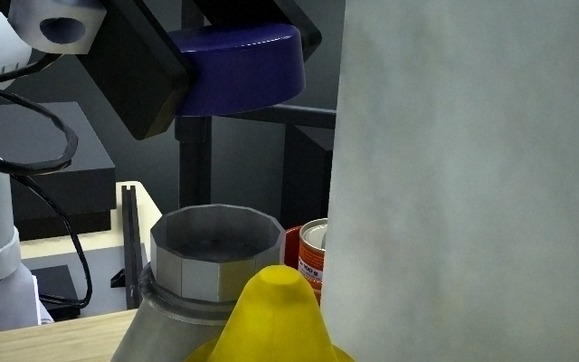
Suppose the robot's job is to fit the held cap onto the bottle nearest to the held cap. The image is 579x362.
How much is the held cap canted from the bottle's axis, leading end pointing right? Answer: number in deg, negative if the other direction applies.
8
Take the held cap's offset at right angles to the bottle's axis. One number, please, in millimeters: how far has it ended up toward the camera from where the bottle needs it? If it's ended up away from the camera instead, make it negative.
-6 mm
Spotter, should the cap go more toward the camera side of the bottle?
Yes
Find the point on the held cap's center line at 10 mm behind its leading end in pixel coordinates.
(219, 52)
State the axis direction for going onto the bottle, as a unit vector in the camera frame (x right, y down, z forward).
[-0.06, 0.93, 0.36]
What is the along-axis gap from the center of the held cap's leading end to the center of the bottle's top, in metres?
0.034 m
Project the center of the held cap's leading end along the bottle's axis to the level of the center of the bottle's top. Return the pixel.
(221, 220)
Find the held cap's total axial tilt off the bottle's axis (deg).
8 degrees
